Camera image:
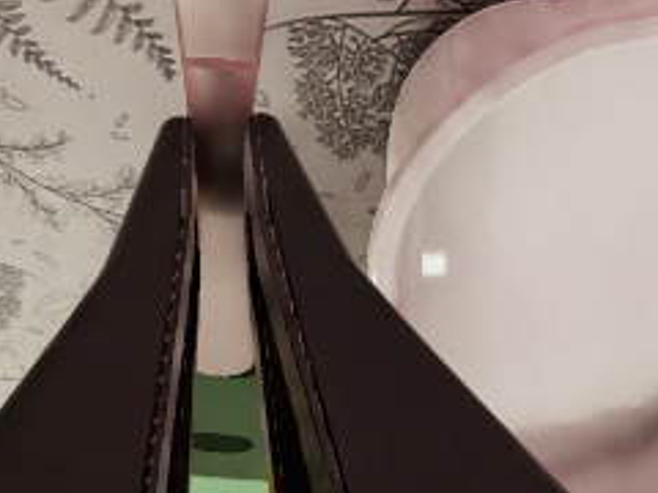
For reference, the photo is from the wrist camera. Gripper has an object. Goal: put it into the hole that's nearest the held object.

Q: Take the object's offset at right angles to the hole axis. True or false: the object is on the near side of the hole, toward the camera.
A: False

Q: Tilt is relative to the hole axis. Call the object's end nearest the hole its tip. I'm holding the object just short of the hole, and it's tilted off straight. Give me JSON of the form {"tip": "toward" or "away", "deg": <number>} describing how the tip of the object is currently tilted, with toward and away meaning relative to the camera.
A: {"tip": "away", "deg": 17}

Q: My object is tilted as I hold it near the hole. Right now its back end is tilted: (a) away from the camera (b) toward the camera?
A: b

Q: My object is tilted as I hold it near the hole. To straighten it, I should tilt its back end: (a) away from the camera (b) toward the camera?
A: a
